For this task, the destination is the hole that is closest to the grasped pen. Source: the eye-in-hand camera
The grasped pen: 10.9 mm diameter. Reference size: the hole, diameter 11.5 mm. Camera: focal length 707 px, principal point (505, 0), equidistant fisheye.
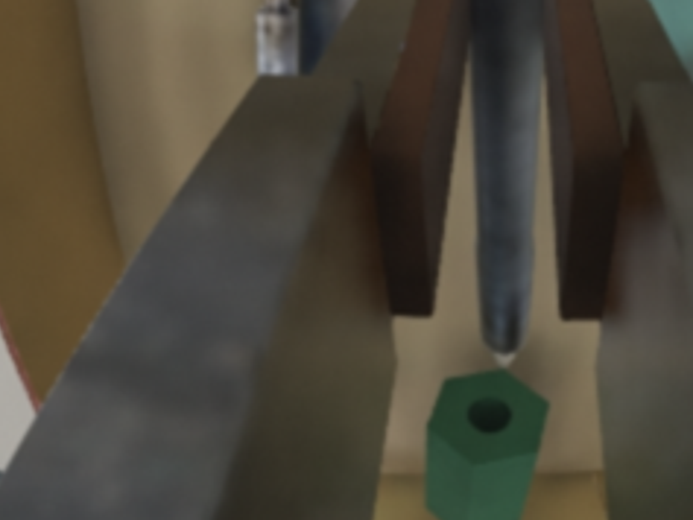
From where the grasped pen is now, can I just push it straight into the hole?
Not yet. Tilt the grasped pen's tail end 3° right and 15° away from the camera, pivoting on its leading end. Move the grasped pen 1.9 mm left and 3.8 mm toward the camera. Then guide it straight in.
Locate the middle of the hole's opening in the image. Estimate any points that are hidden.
(489, 415)
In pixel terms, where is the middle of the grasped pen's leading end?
(504, 366)
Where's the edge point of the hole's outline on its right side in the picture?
(511, 417)
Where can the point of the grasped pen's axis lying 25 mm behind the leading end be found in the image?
(504, 325)
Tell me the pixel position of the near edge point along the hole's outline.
(486, 432)
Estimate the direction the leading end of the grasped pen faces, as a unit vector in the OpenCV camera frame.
[0.00, 0.78, 0.62]
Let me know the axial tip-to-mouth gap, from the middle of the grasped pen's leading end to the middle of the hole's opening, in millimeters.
18.1
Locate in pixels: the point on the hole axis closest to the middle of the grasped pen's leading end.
(494, 377)
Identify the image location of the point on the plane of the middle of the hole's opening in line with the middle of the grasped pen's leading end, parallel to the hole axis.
(498, 404)
